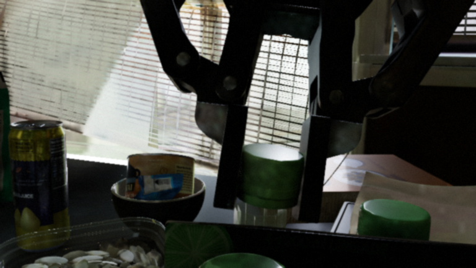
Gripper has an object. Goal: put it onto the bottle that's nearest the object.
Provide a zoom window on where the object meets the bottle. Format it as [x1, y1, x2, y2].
[200, 130, 300, 230]
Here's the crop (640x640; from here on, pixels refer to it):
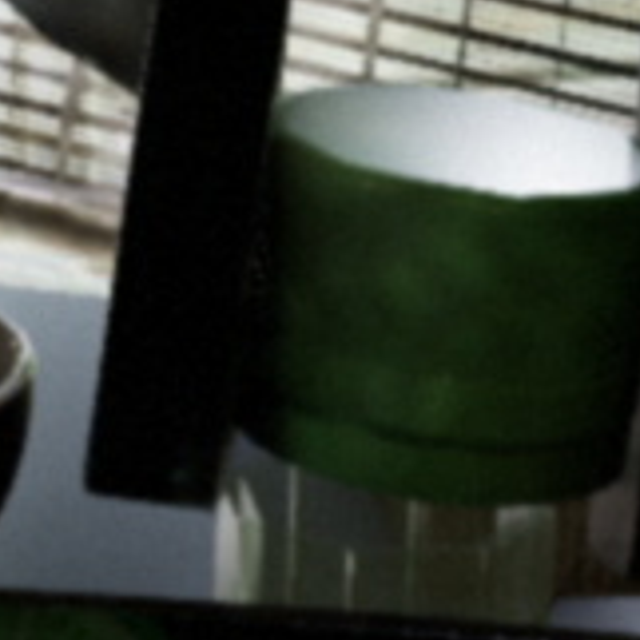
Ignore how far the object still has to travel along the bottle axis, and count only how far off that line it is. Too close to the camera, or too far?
Too close.
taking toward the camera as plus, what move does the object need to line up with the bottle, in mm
-2.3 mm
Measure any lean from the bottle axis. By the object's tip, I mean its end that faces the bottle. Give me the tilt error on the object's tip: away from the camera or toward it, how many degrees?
Away from the camera, 2°
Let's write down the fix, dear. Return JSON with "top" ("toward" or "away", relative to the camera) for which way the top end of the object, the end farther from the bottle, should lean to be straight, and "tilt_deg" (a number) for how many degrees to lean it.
{"top": "away", "tilt_deg": 2}
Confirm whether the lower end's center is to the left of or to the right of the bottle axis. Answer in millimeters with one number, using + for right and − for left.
2.2
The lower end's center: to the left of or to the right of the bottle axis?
right
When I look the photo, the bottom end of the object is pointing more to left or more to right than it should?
left
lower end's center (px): (425, 420)
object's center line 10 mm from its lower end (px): (448, 262)
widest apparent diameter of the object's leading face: 421 px
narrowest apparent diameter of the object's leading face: 152 px
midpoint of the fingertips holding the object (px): (412, 531)
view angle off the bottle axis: 69 degrees
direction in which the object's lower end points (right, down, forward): [-0.12, 0.97, 0.22]
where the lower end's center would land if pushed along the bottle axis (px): (421, 509)
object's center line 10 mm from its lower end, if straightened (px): (432, 259)
